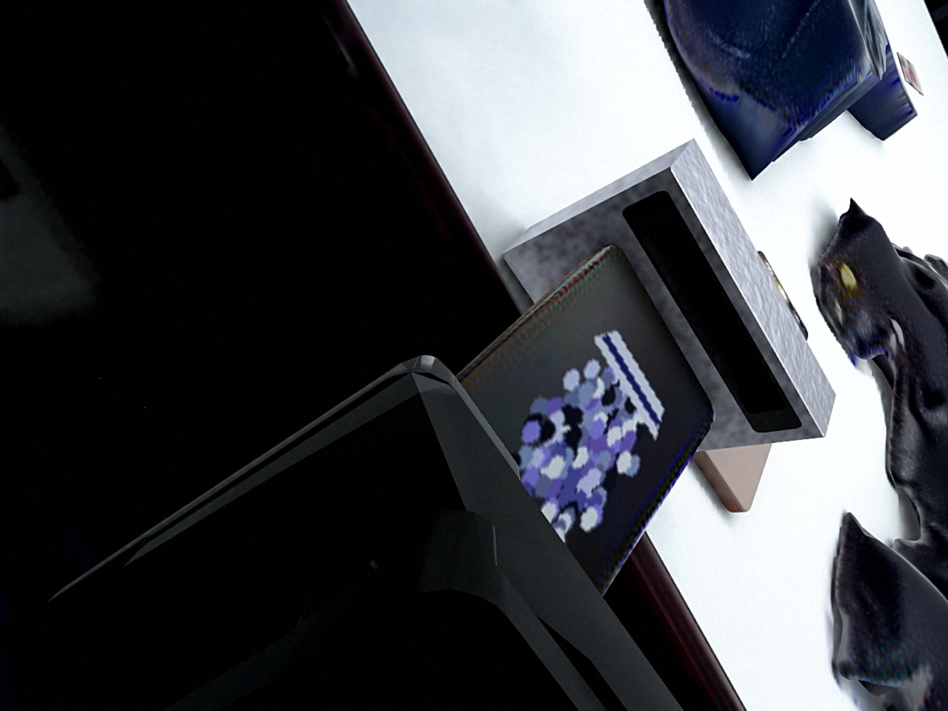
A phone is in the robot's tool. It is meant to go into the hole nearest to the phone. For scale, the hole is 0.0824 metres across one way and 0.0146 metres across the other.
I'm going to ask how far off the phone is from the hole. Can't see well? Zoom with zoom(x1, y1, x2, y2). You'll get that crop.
zoom(440, 90, 920, 570)
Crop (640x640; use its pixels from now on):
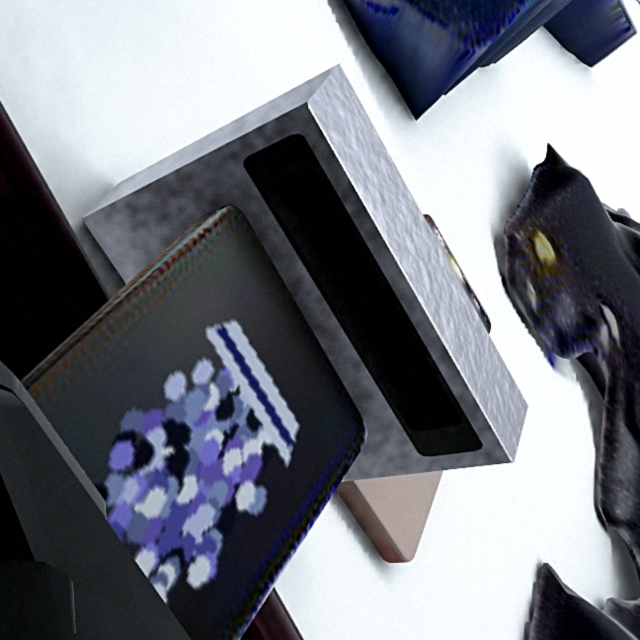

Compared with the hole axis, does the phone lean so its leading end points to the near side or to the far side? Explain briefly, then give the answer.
If it were straight, the phone would be seen about 40° from end-on
It's seen about 43° from end-on
Its back end leans 43 - 40 = 3° to the far side, so its leading end points to the near side
Answer: Near side

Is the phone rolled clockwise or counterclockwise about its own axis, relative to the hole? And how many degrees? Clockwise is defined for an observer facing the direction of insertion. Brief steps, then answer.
Across its leading end, its midline runs from (227, 207) to (356, 428)
Matched to the hole, that would run from (228, 207) to (355, 428)
So it's rolled about 1° counterclockwise
Answer: Counterclockwise, 1 degree

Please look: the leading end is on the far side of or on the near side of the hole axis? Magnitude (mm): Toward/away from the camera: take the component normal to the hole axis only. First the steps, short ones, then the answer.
Leading end at (294, 322), hole at (366, 309)
Gap along the axis ≈ 6.9 mm
Pushed straight in, it lands at (303, 307)
Its miss has a component of 26.5 px to the far side
Scale that way ≈ 3.0 px/mm
Offset = 26.5 / 3.0 = 8.8 mm
Answer: Far side, 8.8 mm

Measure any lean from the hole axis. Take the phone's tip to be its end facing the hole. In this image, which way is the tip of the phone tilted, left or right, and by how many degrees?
Right, 6 degrees

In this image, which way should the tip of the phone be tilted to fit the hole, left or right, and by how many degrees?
Left, 6 degrees
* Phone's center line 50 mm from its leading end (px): (199, 436)
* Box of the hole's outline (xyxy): [263, 165, 464, 432]
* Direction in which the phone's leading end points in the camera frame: [0.62, -0.56, 0.56]
